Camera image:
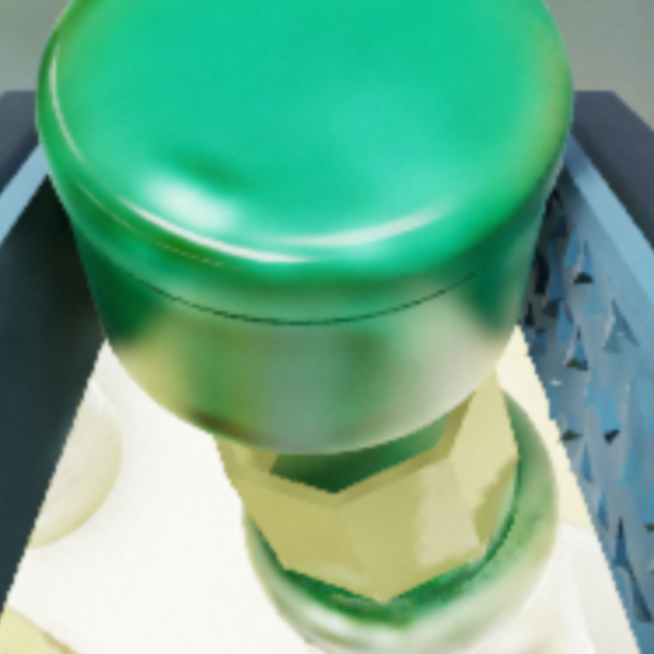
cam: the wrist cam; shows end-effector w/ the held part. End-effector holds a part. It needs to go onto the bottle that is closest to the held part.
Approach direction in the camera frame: [0.28, 0.68, 0.68]
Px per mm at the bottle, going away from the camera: 8.6
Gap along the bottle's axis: 20.3 mm
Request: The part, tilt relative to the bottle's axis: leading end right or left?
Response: Left
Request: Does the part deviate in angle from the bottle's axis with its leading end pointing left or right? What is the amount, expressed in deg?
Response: Left, 12°
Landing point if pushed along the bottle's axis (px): (365, 393)
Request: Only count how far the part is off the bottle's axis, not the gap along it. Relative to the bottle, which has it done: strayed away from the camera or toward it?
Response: toward
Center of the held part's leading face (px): (307, 257)
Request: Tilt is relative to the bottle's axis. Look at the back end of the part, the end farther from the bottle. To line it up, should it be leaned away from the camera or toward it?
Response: Away
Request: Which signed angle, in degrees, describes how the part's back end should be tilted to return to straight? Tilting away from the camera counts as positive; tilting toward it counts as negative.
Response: +9°
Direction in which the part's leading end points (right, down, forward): [0.03, 0.65, 0.76]
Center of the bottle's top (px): (337, 367)
